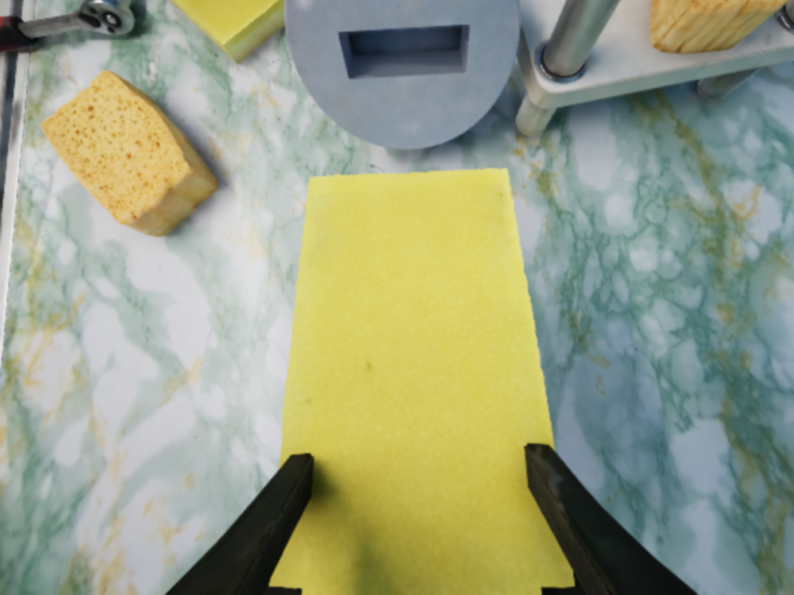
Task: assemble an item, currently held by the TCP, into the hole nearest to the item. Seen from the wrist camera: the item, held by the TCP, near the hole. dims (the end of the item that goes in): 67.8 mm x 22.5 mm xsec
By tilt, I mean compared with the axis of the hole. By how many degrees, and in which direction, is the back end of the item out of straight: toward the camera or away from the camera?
14.6°, away from the camera
